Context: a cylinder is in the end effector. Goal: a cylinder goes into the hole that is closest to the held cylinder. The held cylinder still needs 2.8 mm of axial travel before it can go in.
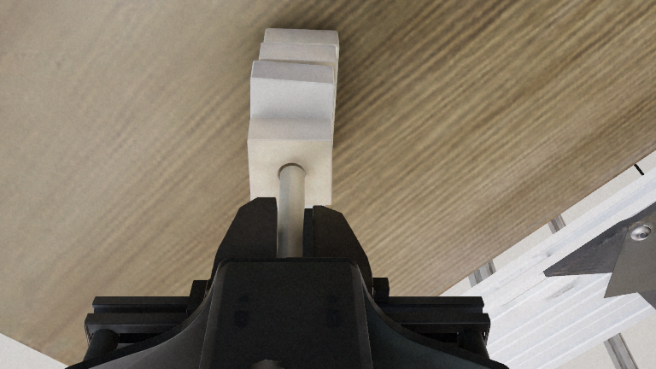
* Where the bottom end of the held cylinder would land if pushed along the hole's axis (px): (292, 170)
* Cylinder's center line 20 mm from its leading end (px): (291, 211)

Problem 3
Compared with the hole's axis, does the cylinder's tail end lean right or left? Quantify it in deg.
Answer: 0 deg
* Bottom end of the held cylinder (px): (292, 175)

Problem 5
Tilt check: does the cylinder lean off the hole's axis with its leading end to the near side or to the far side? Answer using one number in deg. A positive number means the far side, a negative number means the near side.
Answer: 0
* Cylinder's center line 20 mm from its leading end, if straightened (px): (291, 210)
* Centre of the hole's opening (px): (291, 174)

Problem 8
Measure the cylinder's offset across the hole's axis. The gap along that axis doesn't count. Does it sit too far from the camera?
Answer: No.

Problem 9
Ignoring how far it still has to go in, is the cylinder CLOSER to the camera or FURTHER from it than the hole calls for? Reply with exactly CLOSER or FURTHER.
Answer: CLOSER
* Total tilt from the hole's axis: 0 deg
